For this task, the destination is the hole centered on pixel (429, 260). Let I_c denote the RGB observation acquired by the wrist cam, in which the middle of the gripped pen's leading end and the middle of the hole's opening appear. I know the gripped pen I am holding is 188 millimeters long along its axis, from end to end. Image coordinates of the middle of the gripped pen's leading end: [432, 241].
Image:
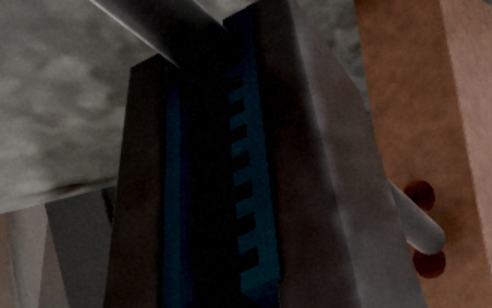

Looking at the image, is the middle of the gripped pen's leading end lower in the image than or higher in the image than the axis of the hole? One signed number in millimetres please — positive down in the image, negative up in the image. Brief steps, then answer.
Leading end at [432, 241], hole at [429, 260]
Gap along the axis ≈ 5.1 mm
Pushed straight in, it lands at [440, 240]
Its miss has a component of 18.2 px up in the image
Scale that way ≈ 4.12 px/mm
Offset = 18.2 / 4.12 = 4.4 mm
Answer: -4.4
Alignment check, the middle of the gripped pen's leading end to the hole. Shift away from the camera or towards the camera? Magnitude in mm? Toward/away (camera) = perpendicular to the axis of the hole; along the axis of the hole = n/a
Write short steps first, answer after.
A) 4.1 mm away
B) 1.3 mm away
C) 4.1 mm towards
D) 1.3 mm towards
Leading end at [432, 241], hole at [429, 260]
Gap along the axis ≈ 5.1 mm
Pushed straight in, it lands at [440, 240]
Its miss has a component of 15.2 px towards the camera
Scale that way ≈ 3.7 px/mm
Offset = 15.2 / 3.7 = 4.1 mm
Answer: A
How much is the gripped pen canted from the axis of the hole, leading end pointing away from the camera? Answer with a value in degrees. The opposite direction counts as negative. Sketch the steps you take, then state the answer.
Leading end at [432, 241]
50 mm back along its center line: [357, 177]
If it were straight, that would be at [328, 257]
The difference has a component of 36.5 px towards the camera
At about 4.72 px/mm, that's 36.5 / 4.72 = 7.7 mm
Its tail end leans asin(7.7 / 50) = 9° that way, so its leading end points away from the camera
Answer: 9
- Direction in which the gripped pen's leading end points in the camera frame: [0.39, 0.42, 0.82]
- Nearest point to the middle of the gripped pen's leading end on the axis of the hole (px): [421, 262]
